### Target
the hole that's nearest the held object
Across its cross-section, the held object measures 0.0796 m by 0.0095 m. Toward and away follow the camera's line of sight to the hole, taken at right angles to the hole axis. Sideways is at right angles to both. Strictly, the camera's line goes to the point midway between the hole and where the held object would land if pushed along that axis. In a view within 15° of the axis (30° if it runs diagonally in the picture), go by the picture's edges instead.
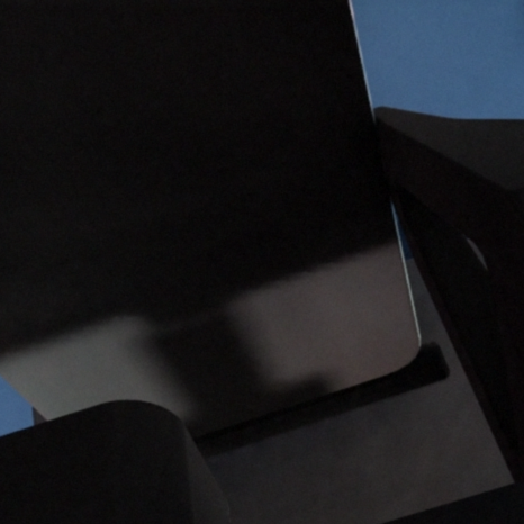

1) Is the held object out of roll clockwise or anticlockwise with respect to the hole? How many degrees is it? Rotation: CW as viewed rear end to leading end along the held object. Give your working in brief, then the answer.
Across its leading end, its midline runs from [110, 449] to [404, 353]
Matched to the hole, that would run from [110, 450] to [403, 351]
So it's rolled about 1° clockwise
Answer: 1° clockwise
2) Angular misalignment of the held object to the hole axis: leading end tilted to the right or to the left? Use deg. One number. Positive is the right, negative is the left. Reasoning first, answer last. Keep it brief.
Leading end at [254, 402]
50 mm back along its center line: [183, 279]
If it were straight, that would be at [184, 276]
The difference has a component of 1.8 px to the left
At about 5.44 px/mm, that's 1.8 / 5.44 = 0.3 mm
Its rear end leans asin(0.3 / 50) = 0° that way
Answer: 0
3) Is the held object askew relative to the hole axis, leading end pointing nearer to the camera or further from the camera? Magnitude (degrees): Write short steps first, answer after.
If it were straight, the held object would be seen about 32° from end-on
It's seen about 31° from end-on
Its rear end leans 32 - 31 = 1° nearer to the camera, so its leading end points further from the camera
Answer: 1° further
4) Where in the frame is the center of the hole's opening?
[282, 411]
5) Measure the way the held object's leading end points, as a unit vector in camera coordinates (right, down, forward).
[0.25, 0.49, 0.83]
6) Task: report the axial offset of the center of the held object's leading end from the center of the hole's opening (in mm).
10.5
